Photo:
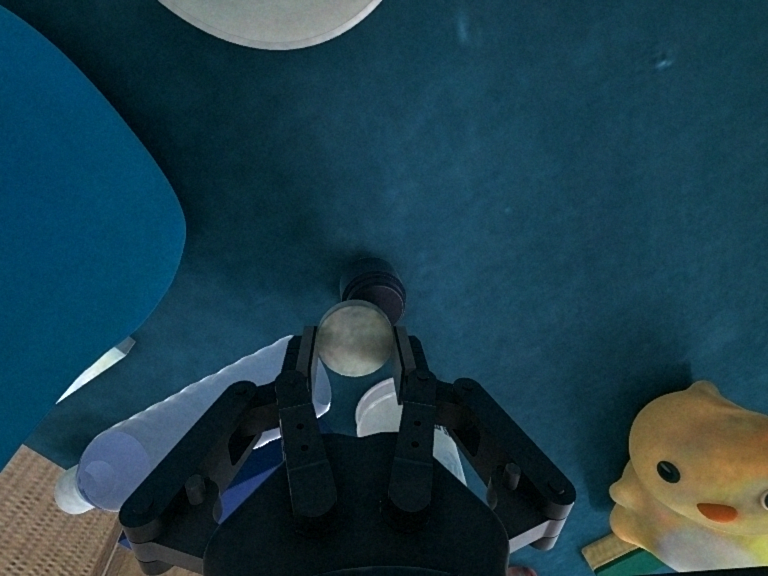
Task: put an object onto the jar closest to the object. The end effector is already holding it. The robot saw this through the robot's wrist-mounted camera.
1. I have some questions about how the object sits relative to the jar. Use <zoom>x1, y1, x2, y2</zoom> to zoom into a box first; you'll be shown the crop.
<zoom>260, 240, 430, 410</zoom>
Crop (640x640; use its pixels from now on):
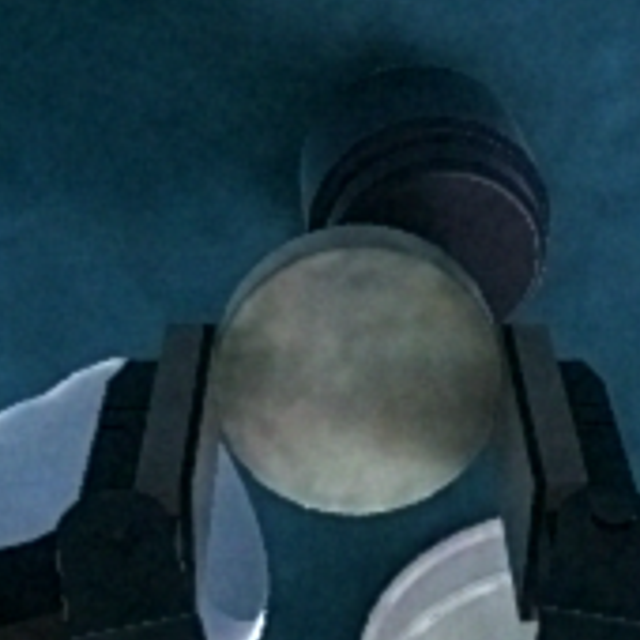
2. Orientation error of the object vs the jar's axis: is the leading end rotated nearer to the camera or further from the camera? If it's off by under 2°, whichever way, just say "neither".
further
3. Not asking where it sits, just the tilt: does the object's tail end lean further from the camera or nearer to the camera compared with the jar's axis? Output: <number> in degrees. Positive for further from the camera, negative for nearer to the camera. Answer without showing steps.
-12
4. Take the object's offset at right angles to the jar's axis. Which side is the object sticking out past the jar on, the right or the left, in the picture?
left
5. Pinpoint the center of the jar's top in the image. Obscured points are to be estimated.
(440, 264)
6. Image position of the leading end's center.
(357, 355)
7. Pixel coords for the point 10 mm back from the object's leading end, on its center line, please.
(359, 384)
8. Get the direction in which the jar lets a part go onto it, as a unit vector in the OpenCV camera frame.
[-0.16, -0.46, 0.87]
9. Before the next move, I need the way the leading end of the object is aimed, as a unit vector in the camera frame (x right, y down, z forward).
[-0.09, -0.27, 0.96]
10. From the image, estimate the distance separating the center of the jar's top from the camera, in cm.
22.0 cm
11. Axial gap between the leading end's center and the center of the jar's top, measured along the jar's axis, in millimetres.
18.8 mm
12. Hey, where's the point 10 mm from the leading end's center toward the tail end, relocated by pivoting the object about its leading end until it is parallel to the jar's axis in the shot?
(364, 397)
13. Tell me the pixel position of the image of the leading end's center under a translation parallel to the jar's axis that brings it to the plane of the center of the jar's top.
(346, 287)
